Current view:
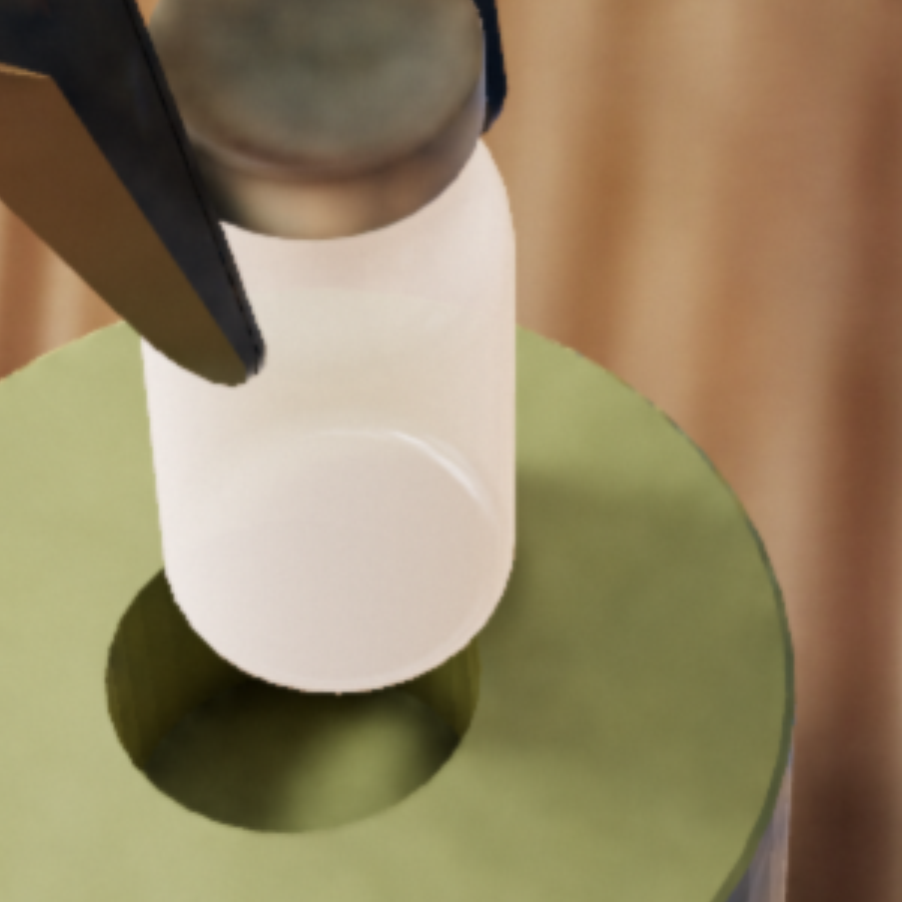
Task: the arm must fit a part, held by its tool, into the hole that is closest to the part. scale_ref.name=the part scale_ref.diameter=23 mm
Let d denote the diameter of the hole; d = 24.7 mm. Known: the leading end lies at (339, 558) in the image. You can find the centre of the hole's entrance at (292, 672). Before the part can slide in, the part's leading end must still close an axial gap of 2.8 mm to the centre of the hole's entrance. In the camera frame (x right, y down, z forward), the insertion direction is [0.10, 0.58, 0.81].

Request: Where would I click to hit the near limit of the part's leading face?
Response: (353, 702)

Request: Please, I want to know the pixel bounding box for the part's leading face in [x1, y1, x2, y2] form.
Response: [167, 421, 511, 701]

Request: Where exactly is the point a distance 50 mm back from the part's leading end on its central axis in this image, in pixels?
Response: (313, 60)

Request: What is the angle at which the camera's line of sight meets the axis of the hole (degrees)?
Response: 34 deg

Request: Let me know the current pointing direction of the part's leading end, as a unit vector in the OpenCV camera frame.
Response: [0.08, 0.58, 0.81]

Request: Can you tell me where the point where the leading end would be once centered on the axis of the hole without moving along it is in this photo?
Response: (289, 649)

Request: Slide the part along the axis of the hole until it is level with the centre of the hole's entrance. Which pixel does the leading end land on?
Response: (341, 582)

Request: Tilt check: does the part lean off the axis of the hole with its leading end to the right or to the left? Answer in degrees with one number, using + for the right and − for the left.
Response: -1

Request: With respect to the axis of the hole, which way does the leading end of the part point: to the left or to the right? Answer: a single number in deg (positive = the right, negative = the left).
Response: -1

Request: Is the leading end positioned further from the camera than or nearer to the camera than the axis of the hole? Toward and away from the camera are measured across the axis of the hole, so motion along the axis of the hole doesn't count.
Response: further

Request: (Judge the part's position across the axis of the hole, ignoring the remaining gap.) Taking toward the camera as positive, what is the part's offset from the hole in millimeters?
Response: -6.9 mm

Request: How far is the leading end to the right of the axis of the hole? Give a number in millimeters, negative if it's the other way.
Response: 3.8

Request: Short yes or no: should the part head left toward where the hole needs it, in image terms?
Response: Yes

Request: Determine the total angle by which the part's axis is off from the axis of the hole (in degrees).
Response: 1 deg
